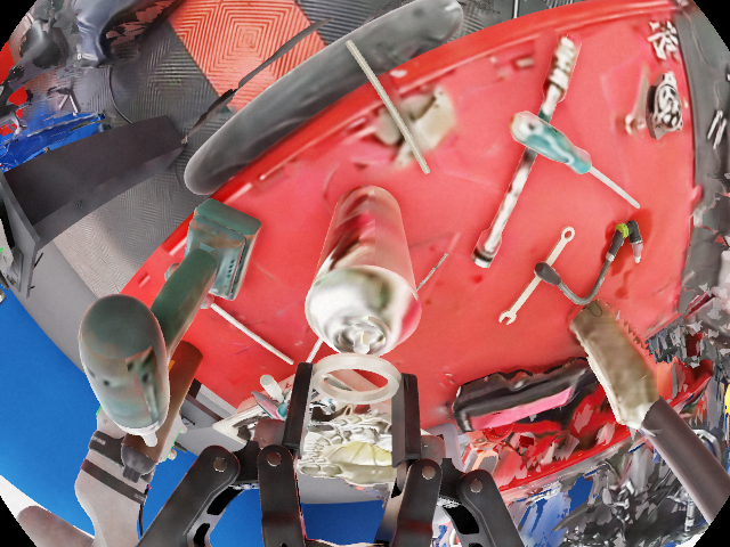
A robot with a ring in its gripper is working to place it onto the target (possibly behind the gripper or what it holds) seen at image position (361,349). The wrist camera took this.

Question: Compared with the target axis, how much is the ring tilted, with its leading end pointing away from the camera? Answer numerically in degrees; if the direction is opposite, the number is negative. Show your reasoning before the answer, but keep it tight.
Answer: Leading end at [355, 376]
10 mm back along its center line: [354, 396]
If it were straight, that would be at [354, 394]
The difference has a component of 1.5 px farther from the camera
At about 1.22 px/mm, that's 1.5 / 1.22 = 1.2 mm
Its back end leans asin(1.2 / 10) = 7° that way, so its leading end points closer to the camera
Answer: -7

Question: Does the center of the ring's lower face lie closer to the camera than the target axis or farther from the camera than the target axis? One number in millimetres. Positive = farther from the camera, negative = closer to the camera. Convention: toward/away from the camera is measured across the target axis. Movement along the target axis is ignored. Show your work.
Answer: Leading end at [355, 376], target at [361, 349]
Gap along the axis ≈ 18.8 mm
Pushed straight on, it lands at [357, 345]
Its miss has a component of 3.3 px closer to the camera
Scale that way ≈ 1.34 px/mm
Offset = 3.3 / 1.34 = 2.5 mm
Answer: -2.5

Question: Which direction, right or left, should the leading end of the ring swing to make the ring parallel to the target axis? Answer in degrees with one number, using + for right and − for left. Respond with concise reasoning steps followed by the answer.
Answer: Leading end at [355, 376]
10 mm back along its center line: [354, 396]
If it were straight, that would be at [354, 394]
The difference has a component of 0.4 px left
At about 2.35 px/mm, that's 0.4 / 2.35 = 0.2 mm
Its back end leans asin(0.2 / 10) = 1° that way, so its leading end points right
Answer: -1

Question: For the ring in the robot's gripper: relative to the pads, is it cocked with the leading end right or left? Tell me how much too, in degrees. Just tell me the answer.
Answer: 0°
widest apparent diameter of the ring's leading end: 89 px
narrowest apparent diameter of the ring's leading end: 43 px
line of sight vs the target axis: 49°
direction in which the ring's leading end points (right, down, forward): [0.05, -0.65, 0.76]
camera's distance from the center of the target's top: 14.8 cm
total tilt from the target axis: 7°
